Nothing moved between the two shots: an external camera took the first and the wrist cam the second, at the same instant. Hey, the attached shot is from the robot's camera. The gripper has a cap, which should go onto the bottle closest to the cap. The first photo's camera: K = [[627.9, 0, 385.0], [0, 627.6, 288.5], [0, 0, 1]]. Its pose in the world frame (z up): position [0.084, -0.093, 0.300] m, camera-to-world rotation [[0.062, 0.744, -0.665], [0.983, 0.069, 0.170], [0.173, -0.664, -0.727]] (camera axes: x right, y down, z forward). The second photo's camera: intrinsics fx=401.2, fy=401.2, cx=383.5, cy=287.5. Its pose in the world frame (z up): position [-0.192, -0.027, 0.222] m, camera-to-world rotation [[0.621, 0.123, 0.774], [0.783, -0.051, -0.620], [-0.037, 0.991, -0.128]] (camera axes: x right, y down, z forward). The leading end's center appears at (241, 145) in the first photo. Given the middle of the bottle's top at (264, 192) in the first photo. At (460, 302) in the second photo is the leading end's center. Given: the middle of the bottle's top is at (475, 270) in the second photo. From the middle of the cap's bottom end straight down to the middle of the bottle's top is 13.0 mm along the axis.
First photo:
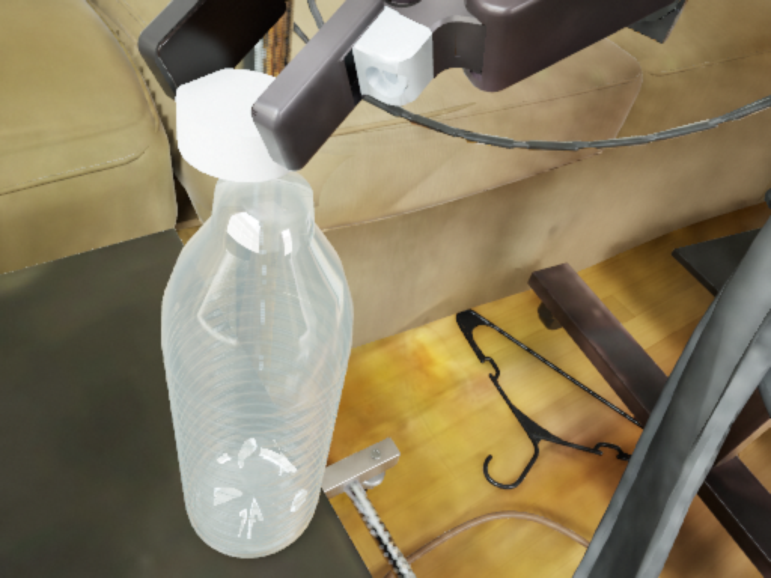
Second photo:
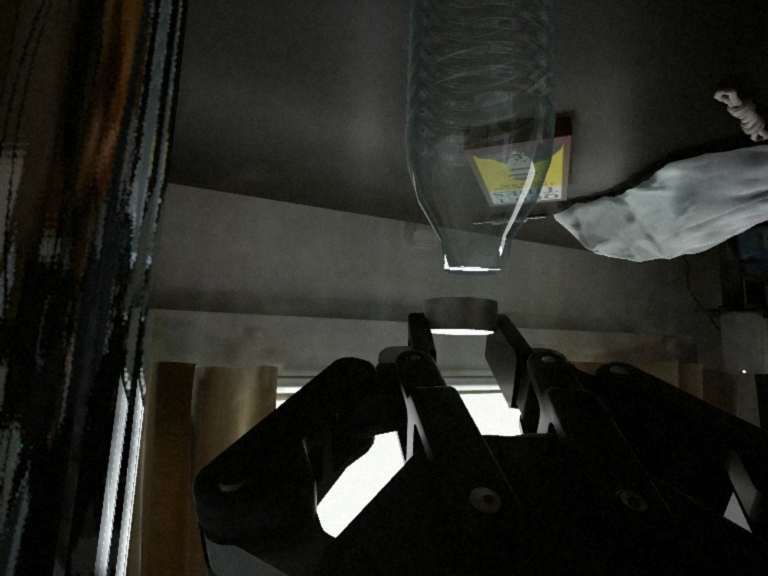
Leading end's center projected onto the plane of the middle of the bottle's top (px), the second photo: (460, 271)
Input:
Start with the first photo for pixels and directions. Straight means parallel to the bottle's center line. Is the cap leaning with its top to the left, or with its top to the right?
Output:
Top to the right
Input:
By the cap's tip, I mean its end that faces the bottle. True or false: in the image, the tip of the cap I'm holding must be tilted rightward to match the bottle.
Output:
True
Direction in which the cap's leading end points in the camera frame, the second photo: [0.04, -0.98, 0.18]
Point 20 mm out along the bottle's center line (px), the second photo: (475, 320)
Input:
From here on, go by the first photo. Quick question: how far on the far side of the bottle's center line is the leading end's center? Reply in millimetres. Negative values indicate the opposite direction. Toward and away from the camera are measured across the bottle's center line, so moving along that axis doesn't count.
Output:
+1.6
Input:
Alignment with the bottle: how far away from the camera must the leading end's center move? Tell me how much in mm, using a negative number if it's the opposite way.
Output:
-1.6
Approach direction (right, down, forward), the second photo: [0.04, -0.99, 0.13]
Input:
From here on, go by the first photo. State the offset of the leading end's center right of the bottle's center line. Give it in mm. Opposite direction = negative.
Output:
-6.0
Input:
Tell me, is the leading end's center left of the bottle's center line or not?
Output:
Yes
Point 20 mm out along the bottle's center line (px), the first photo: (267, 126)
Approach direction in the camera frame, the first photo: [-0.17, 0.66, 0.73]
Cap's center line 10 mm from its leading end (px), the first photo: (243, 108)
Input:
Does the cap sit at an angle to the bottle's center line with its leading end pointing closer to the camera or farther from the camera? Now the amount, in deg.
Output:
Closer, 2.2°
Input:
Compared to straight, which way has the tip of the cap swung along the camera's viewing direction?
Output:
Toward the camera
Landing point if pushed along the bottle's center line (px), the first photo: (241, 186)
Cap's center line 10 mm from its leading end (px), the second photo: (459, 327)
